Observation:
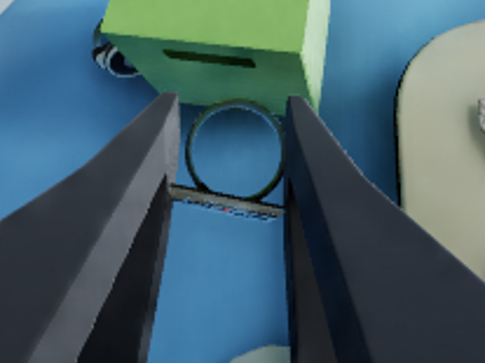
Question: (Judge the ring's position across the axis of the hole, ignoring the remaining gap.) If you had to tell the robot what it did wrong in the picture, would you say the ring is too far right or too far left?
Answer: I'd say it's too far right.

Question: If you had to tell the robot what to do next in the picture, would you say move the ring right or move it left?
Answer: I'd say move it left.

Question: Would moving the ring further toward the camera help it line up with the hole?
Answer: No
